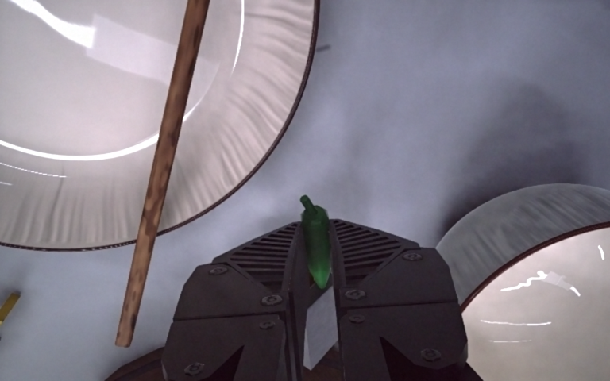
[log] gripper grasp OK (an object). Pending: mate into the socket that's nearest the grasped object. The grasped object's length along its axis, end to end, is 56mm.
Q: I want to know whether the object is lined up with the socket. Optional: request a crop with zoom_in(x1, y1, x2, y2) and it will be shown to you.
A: zoom_in(260, 200, 390, 330)
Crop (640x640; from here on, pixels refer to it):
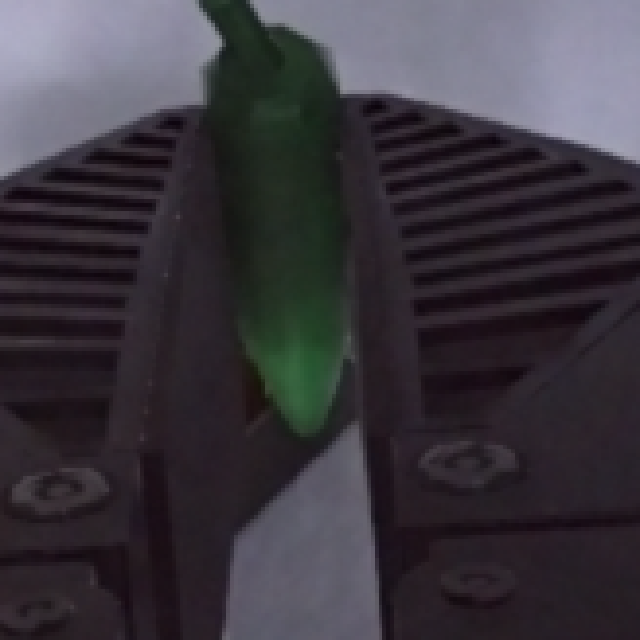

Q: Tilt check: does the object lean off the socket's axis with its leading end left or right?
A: Right

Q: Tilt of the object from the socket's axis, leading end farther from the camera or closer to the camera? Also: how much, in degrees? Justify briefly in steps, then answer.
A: If it were straight, the object would be seen about 46° from end-on
It's seen about 32° from end-on
Its rear end leans 46 - 32 = 14° closer to the camera, so its leading end points farther from the camera
Final answer: Farther, 14 deg

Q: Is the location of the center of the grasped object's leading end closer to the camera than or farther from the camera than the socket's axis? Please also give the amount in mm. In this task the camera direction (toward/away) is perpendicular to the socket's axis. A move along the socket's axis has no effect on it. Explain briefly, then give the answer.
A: Leading end at [307, 423], socket at [200, 394]
Gap along the axis ≈ 0.8 mm
Pushed straight in, it lands at [307, 429]
Its miss has a component of 45.4 px closer to the camera
Scale that way ≈ 7.72 px/mm
Offset = 45.4 / 7.72 = 5.9 mm
Final answer: Closer, 5.9 mm
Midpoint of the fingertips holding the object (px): [288, 269]
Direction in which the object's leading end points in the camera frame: [0.09, 0.71, 0.70]
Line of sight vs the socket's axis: 48 deg
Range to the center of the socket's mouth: 18.9 cm
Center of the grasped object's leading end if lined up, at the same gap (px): [200, 387]
